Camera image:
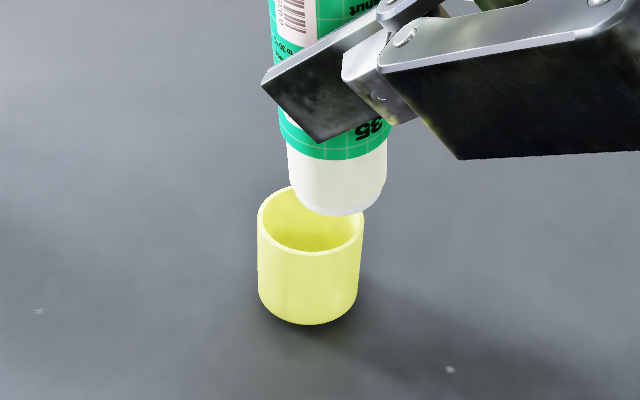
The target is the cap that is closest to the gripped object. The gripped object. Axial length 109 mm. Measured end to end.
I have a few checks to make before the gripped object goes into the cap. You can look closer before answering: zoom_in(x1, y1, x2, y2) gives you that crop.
zoom_in(180, 0, 550, 370)
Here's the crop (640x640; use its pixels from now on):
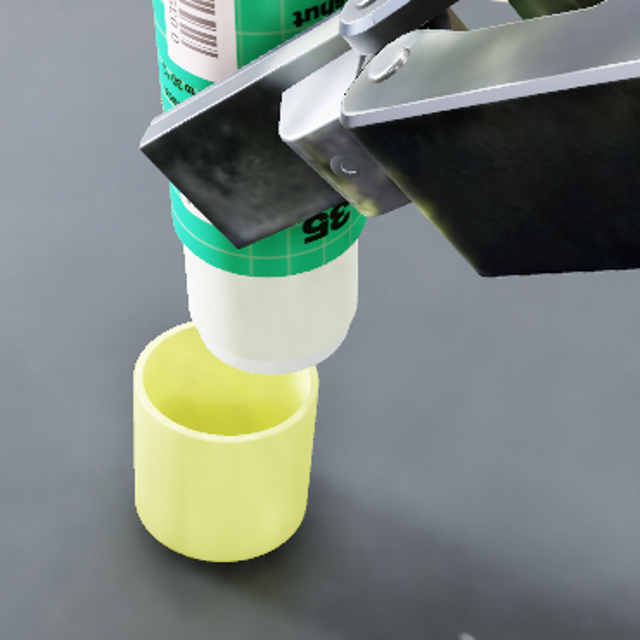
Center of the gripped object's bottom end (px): (273, 321)
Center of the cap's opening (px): (226, 377)
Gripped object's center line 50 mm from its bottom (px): (264, 77)
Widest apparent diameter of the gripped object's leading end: 152 px
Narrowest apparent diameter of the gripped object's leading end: 109 px
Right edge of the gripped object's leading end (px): (350, 321)
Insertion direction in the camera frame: [-0.04, 0.75, 0.66]
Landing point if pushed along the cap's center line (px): (271, 362)
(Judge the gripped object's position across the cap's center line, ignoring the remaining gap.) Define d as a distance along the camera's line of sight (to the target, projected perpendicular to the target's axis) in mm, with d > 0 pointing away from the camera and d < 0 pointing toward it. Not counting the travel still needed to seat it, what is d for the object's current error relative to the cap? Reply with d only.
4
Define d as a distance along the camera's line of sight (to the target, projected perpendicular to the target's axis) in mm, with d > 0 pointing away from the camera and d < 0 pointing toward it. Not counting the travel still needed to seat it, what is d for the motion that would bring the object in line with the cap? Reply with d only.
-4
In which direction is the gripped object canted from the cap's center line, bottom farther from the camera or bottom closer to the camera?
Farther
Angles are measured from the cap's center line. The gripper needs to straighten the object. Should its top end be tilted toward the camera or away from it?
away
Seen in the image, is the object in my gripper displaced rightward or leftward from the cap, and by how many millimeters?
Rightward, 7 mm
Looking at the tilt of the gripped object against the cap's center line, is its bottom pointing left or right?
Right
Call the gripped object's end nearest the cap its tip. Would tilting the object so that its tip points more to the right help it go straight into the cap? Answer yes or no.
no
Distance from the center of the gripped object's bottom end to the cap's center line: 8 mm
